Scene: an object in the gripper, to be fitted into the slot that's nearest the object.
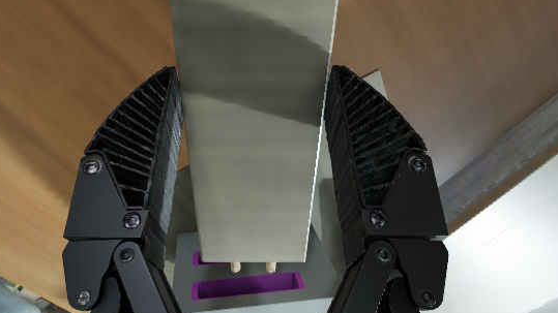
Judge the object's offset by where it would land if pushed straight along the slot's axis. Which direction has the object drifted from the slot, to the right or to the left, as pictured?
It has drifted to the right.

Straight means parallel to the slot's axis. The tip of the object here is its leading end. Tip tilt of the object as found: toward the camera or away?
As found, the tip is tilted 6° away from the camera.

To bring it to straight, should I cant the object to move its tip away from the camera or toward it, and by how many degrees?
Tip toward the camera, 6°

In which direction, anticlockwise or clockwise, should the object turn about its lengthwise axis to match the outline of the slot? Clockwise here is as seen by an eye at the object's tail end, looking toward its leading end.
anticlockwise

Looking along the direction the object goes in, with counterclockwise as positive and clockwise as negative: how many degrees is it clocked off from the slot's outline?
-8°

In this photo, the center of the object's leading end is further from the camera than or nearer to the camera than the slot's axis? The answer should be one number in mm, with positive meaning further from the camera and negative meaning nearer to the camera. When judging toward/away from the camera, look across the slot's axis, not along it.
0

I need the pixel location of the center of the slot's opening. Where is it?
(248, 285)

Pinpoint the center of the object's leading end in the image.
(253, 269)

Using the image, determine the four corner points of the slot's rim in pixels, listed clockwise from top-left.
(197, 282), (294, 272), (299, 288), (197, 299)

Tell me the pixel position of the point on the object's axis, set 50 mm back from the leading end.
(253, 207)

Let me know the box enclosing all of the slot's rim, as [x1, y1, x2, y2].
[197, 272, 299, 299]

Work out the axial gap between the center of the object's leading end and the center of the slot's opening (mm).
13 mm

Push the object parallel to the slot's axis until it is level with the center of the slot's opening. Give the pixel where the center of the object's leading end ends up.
(253, 285)

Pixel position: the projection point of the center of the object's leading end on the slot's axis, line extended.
(248, 269)
